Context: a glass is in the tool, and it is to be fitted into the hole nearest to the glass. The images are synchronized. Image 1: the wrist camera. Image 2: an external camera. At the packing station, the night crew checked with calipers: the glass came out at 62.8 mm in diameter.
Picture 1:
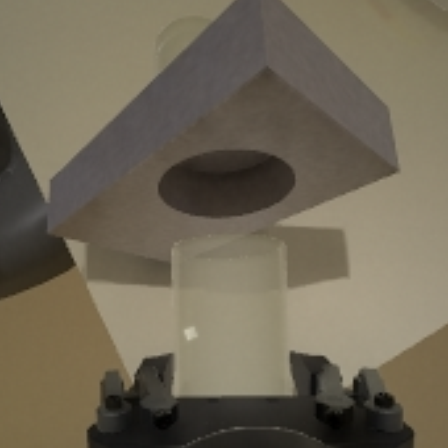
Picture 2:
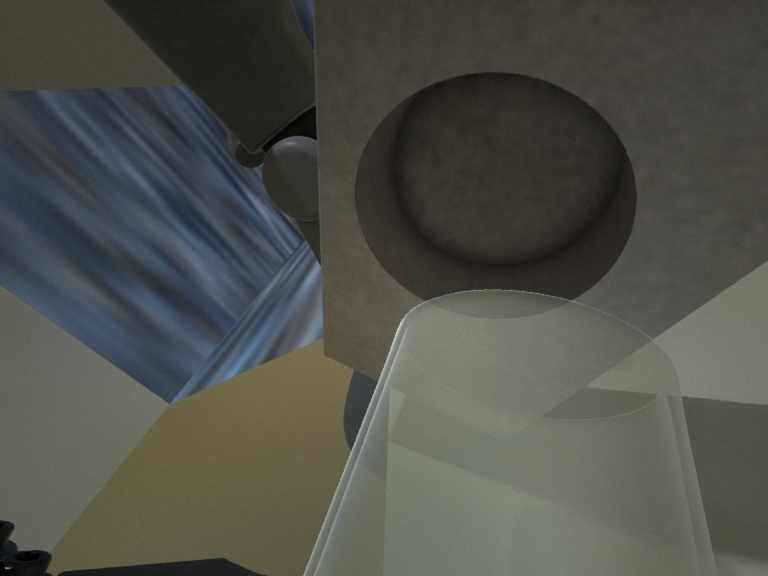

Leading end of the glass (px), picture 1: (227, 247)
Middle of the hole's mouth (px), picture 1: (226, 189)
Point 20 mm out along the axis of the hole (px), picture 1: (228, 227)
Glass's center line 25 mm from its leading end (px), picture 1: (229, 292)
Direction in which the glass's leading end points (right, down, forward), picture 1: [-0.02, -0.99, 0.11]
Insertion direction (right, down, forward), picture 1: [-0.04, -0.97, 0.24]
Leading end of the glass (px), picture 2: (512, 367)
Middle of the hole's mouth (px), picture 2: (470, 227)
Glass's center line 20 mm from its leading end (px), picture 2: (502, 447)
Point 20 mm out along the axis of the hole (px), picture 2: (450, 276)
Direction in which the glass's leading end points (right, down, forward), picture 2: [0.34, -0.75, 0.57]
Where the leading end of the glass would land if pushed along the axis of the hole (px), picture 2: (520, 317)
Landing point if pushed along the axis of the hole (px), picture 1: (226, 217)
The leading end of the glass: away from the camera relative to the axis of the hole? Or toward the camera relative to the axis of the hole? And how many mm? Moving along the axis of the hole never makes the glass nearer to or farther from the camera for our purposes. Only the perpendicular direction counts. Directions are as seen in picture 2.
27 mm away
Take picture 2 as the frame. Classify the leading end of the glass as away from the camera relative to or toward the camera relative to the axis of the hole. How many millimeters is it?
27 mm away
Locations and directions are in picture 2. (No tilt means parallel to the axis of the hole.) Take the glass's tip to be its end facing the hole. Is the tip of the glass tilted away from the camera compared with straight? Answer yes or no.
no
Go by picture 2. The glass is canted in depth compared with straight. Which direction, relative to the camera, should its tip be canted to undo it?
Away from the camera
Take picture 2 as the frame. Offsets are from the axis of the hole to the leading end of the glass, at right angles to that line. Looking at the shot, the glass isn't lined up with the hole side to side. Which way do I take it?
Left
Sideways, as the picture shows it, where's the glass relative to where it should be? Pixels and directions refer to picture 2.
Too far right
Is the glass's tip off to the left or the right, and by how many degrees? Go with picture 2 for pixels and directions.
The left, 2.7°
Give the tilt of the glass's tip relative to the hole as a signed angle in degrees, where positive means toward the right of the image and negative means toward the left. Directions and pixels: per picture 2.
-2.7°
